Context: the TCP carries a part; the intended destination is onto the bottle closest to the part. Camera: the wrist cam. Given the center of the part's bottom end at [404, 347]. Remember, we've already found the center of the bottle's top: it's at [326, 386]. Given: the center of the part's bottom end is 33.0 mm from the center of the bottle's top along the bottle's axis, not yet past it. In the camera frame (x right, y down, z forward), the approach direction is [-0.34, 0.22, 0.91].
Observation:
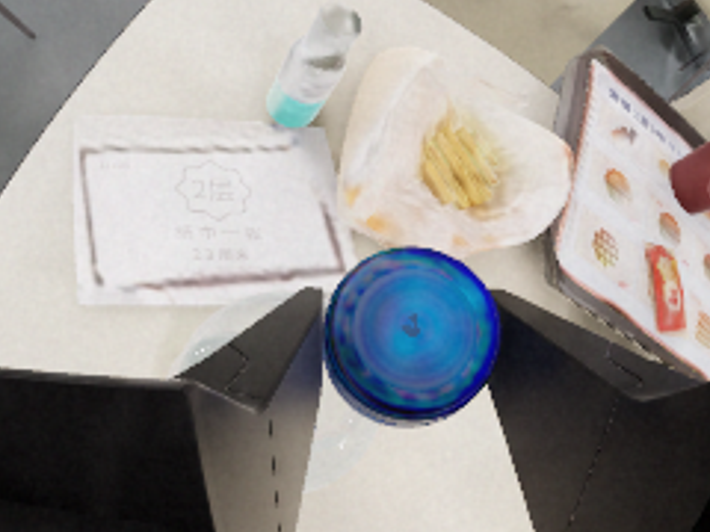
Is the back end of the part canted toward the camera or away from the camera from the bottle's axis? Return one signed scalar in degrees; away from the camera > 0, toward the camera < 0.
-18
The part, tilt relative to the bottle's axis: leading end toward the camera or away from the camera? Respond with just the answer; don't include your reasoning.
Away
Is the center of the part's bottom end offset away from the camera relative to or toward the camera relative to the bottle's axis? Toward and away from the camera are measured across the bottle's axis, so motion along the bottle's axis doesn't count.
Away
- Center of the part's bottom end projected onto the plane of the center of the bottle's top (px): [345, 359]
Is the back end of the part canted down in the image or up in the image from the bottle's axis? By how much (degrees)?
Up, 9°
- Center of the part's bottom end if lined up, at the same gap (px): [381, 381]
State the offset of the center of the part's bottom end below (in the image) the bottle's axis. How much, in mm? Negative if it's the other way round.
-6.0
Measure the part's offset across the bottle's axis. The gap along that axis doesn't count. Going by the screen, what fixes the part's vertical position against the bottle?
Bring it lower
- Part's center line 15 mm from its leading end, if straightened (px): [443, 338]
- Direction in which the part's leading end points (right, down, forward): [-0.01, 0.34, 0.94]
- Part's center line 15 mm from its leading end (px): [415, 328]
